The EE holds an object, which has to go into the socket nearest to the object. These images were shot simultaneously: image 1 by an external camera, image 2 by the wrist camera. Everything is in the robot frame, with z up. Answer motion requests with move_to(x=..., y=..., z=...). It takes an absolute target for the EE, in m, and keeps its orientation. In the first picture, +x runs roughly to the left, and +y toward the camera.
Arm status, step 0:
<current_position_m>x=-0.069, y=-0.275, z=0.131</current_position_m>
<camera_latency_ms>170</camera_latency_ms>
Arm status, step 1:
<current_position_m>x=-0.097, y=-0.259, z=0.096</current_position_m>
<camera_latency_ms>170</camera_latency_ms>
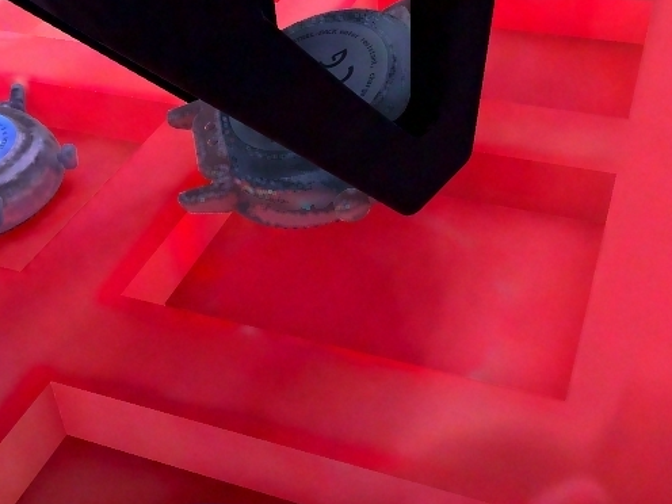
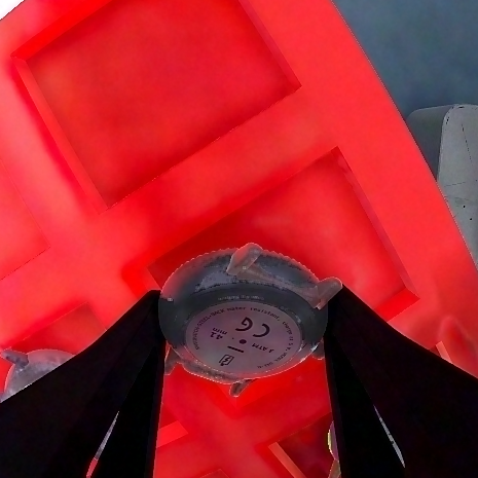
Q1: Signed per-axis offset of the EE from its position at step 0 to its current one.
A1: x=-0.028, y=0.016, z=-0.035

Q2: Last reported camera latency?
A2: 170 ms

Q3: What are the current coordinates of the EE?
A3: x=-0.097, y=-0.259, z=0.096

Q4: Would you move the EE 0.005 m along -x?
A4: move_to(x=-0.102, y=-0.259, z=0.096)

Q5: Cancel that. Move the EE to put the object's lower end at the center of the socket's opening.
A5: move_to(x=-0.106, y=-0.249, z=0.082)
